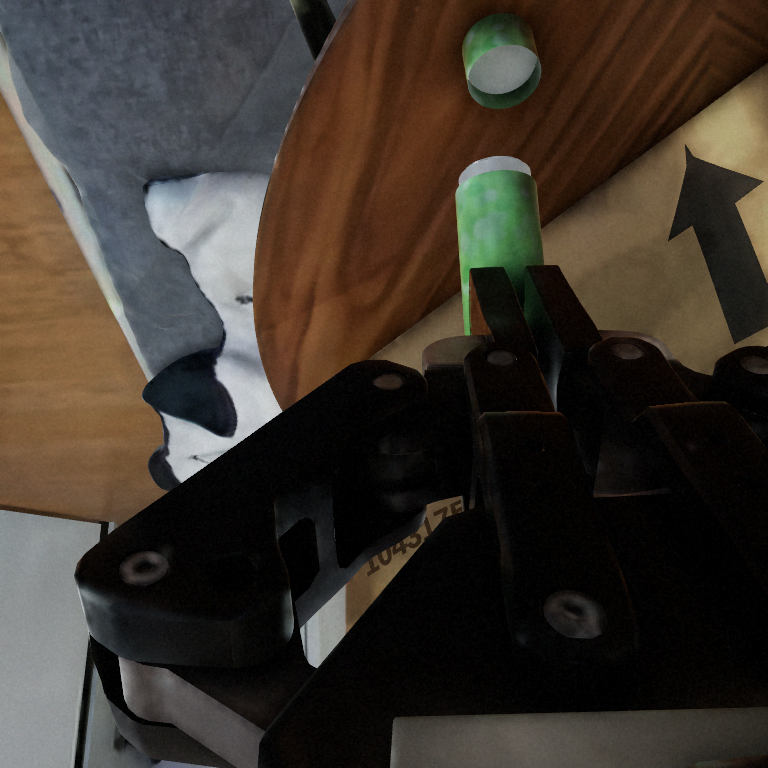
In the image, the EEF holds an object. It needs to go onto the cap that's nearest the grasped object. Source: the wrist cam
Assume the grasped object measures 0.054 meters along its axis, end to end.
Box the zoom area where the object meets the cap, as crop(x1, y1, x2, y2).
crop(310, 0, 670, 360)
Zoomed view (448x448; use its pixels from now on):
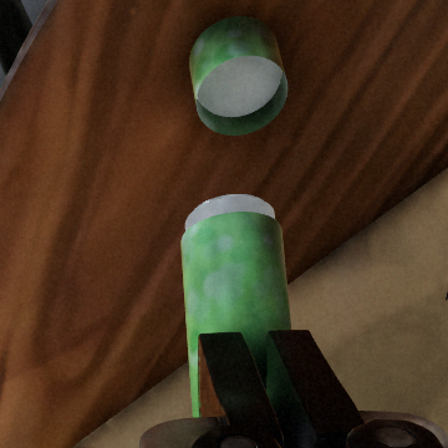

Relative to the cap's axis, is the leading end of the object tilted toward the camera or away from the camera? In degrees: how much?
Toward, 16.0°

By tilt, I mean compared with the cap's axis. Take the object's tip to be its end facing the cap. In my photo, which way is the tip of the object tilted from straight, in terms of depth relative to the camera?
Toward the camera

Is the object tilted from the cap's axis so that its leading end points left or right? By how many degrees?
Right, 5.1°

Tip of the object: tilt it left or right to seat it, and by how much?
Left by 5.1°
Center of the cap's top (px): (238, 82)
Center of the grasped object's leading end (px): (229, 215)
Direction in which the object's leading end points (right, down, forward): [-0.05, -0.96, 0.27]
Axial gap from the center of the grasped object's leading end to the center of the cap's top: 36.1 mm
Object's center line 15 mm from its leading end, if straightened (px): (240, 275)
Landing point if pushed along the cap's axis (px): (205, 89)
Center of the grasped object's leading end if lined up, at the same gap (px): (266, 207)
